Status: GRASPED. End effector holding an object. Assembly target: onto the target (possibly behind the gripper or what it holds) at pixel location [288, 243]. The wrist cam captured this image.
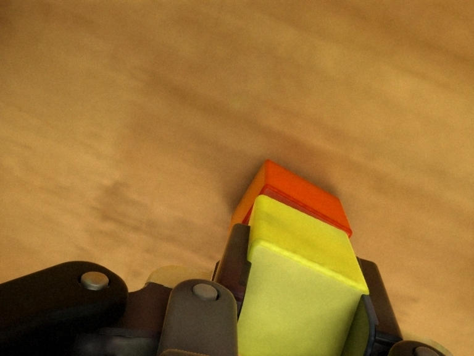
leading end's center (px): (289, 257)
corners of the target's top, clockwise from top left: (266, 182), (355, 232), (308, 300), (223, 254)
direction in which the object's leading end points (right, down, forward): [0.07, -0.27, 0.96]
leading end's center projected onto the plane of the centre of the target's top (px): (287, 233)

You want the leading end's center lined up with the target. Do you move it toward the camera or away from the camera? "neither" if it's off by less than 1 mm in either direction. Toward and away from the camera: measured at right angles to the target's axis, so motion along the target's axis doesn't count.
away

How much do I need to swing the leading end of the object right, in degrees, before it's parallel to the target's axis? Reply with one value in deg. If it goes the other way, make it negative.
-0.4

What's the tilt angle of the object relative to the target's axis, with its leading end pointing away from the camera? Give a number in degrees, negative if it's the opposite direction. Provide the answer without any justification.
1.4
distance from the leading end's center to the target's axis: 0.0037 m
